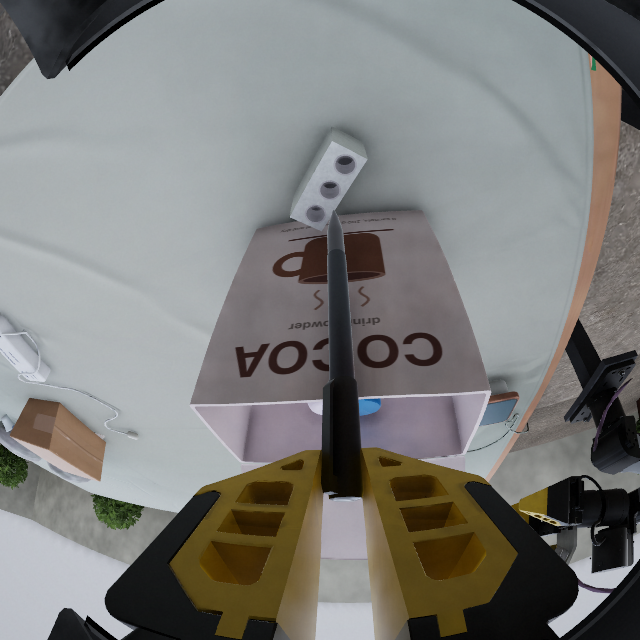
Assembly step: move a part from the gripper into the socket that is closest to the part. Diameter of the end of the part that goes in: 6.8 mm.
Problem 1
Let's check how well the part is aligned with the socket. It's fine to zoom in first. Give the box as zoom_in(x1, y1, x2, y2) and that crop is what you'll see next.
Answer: zoom_in(290, 160, 390, 260)
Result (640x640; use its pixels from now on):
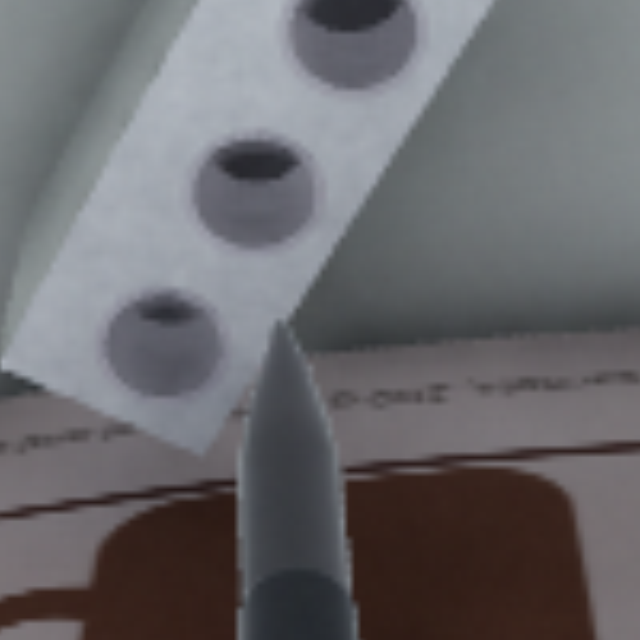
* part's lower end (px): (280,321)
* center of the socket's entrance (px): (254,194)
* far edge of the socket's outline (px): (254,248)
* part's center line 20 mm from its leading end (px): (287,447)
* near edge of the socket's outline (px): (254,138)
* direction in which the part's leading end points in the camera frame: [0.01, -0.77, 0.64]
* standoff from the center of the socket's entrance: 21.7 mm
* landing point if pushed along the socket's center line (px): (280,220)

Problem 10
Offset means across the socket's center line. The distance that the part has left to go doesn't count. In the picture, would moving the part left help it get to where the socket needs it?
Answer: Yes

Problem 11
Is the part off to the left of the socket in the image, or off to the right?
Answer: It's off to the right.

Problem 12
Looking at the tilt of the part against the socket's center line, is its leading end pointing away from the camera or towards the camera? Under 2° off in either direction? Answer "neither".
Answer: towards

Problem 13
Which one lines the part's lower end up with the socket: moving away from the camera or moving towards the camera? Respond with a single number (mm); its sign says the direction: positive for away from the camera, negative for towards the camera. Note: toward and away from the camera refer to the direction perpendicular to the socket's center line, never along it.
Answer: -2.8

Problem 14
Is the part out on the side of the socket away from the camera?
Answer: Yes
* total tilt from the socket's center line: 4°
